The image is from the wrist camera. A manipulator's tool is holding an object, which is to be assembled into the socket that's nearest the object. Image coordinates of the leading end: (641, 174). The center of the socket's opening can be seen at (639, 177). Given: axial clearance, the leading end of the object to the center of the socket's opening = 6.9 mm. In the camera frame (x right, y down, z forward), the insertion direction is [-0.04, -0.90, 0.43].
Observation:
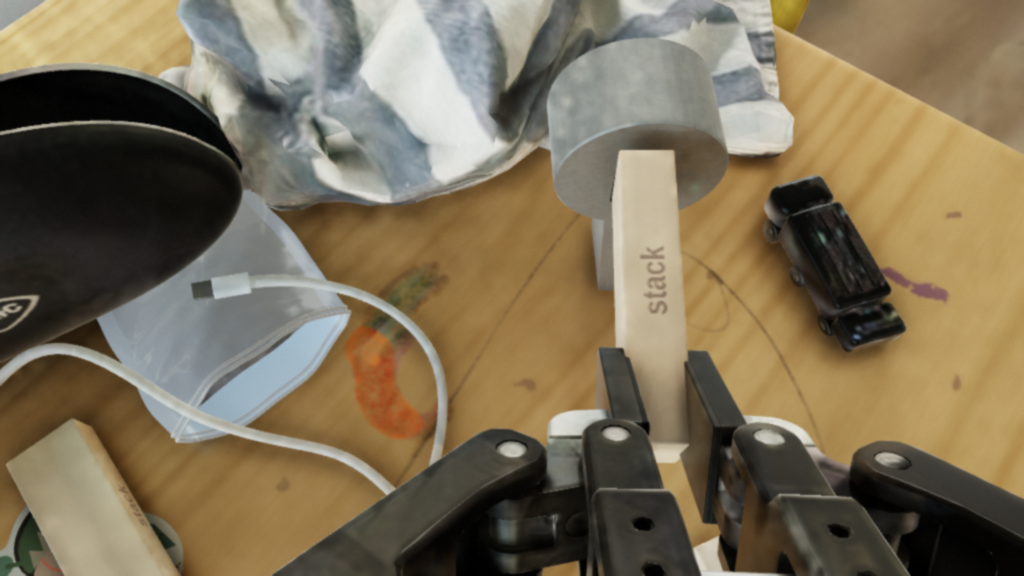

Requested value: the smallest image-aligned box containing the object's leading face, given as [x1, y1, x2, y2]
[611, 148, 674, 196]
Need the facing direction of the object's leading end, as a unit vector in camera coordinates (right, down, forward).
[0.03, -0.92, 0.39]
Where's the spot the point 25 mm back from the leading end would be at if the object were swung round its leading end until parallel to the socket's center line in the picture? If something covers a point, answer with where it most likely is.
(653, 255)
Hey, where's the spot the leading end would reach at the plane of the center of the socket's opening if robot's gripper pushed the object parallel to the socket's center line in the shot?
(638, 153)
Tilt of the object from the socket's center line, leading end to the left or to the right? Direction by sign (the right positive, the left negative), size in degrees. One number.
+5
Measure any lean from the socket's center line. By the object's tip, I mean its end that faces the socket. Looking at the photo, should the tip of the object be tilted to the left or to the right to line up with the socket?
To the left.
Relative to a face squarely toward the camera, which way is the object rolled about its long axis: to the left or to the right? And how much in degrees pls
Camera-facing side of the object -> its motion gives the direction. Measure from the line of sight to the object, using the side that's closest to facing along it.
right, 8°
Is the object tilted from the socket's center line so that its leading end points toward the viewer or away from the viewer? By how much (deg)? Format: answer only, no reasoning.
toward, 1°
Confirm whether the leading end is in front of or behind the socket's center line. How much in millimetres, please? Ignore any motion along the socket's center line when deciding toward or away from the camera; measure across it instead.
in front, 12.2 mm
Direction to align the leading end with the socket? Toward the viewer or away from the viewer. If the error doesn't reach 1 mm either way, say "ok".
away
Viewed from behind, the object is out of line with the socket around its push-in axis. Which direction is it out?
Counterclockwise
